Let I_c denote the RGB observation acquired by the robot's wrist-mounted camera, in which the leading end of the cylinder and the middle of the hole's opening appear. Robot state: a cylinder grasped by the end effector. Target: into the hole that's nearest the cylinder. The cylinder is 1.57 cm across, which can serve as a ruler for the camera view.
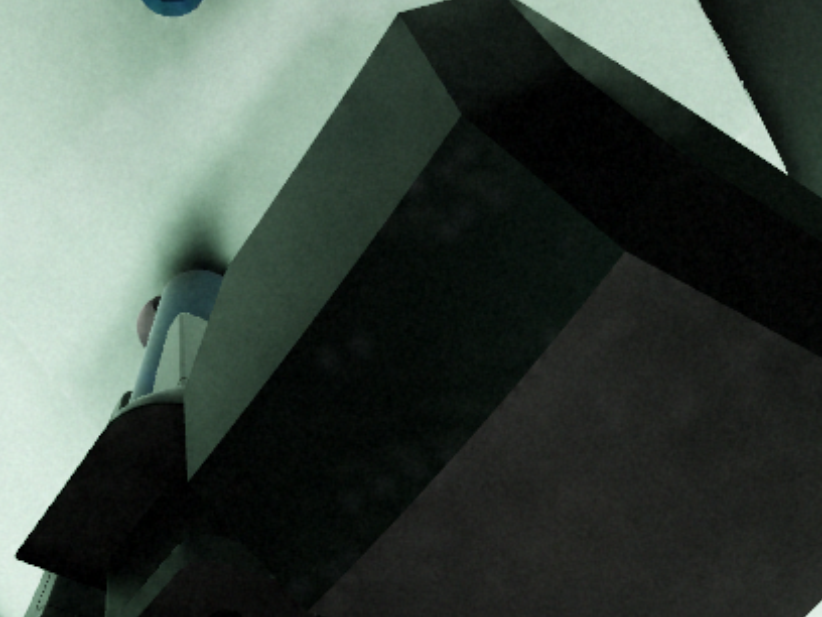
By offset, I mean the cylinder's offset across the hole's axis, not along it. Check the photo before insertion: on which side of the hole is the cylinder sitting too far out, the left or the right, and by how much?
The right, 2.4 mm
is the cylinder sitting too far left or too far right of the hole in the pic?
too far right
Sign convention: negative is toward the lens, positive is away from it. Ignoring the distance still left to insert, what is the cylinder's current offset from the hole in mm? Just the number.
-9.3
